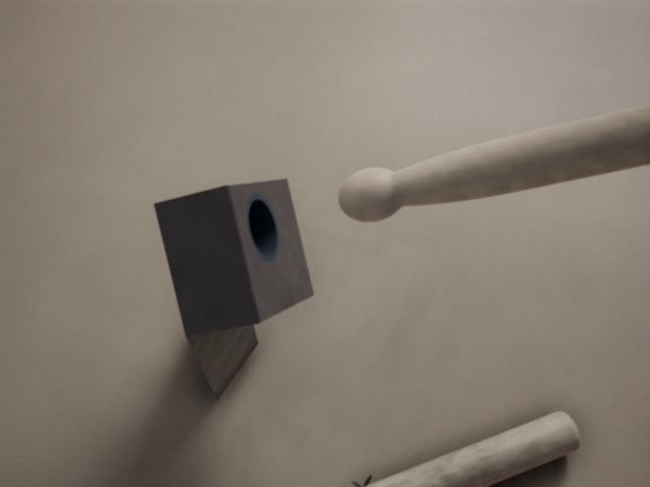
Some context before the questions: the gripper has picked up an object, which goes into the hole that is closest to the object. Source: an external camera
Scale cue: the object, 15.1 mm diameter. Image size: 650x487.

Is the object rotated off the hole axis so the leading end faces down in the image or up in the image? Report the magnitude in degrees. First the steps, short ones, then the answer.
Leading end at (339, 202)
50 mm back along its center line: (515, 163)
If it were straight, that would be at (514, 161)
The difference has a component of 2.3 px down in the image
At about 3.82 px/mm, that's 2.3 / 3.82 = 0.6 mm
Its tail end leans asin(0.6 / 50) = 1° that way, so its leading end points up in the image
Answer: up, 1°

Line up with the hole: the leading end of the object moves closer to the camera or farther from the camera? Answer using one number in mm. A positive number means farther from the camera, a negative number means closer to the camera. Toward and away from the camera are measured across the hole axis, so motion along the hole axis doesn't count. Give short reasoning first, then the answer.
Leading end at (339, 202), hole at (263, 227)
Gap along the axis ≈ 23.0 mm
Pushed straight in, it lands at (268, 218)
Its miss has a component of 6.8 px farther from the camera
Scale that way ≈ 1.46 px/mm
Offset = 6.8 / 1.46 = 4.7 mm
Answer: -4.7

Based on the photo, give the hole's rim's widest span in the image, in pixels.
58 px

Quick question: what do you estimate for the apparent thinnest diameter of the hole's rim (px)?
25 px

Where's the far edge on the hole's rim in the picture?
(275, 225)

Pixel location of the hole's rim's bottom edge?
(269, 256)

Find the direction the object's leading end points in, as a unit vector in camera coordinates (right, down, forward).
[-0.92, 0.18, 0.35]

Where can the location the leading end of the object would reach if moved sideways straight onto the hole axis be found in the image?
(336, 211)

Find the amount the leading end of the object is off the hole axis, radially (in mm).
5.2 mm
